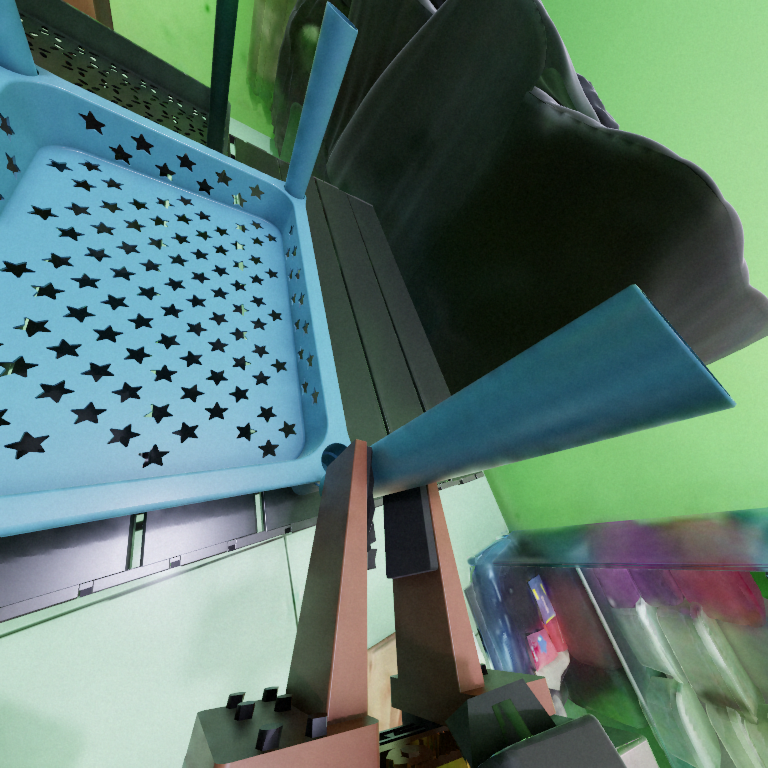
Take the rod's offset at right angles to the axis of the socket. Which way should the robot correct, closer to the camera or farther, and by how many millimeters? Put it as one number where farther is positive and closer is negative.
+11 mm
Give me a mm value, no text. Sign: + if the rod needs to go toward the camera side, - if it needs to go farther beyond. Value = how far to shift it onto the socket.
-11
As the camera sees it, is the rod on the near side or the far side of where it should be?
the near side
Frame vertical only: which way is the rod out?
Toward the bottom
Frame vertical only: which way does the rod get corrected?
Toward the top
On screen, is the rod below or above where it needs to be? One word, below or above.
below
